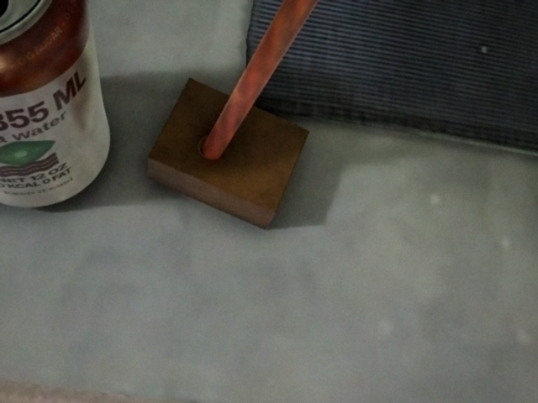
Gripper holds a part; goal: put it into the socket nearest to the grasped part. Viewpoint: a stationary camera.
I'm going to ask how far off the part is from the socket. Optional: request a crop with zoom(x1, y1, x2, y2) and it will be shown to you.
zoom(150, 110, 250, 210)
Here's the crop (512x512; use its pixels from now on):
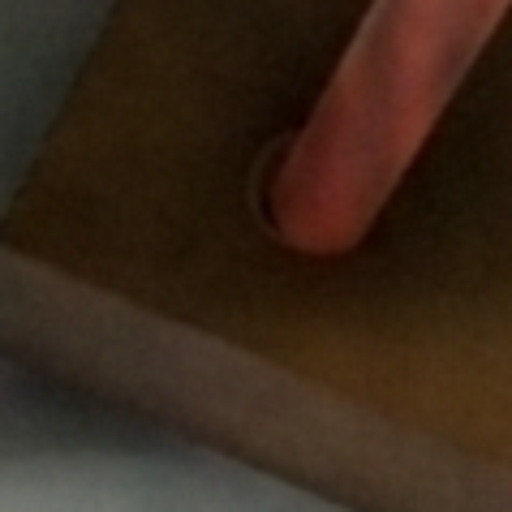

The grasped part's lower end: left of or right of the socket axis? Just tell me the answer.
right

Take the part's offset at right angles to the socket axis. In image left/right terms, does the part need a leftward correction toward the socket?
Yes

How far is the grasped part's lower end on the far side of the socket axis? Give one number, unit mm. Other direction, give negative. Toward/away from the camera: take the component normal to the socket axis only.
-2.5

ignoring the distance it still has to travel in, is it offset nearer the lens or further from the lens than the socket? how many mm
nearer the lens, 2.5 mm

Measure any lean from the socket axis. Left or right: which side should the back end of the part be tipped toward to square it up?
Left

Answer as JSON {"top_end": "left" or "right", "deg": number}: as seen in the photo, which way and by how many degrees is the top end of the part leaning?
{"top_end": "right", "deg": 9}

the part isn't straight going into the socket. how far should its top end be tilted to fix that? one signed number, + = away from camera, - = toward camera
-6°
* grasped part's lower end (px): (318, 210)
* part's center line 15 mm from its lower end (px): (367, 127)
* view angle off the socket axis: 24 deg
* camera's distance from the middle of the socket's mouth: 25.4 cm
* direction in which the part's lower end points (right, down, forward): [-0.35, 0.36, 0.86]
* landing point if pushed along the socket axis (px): (316, 218)
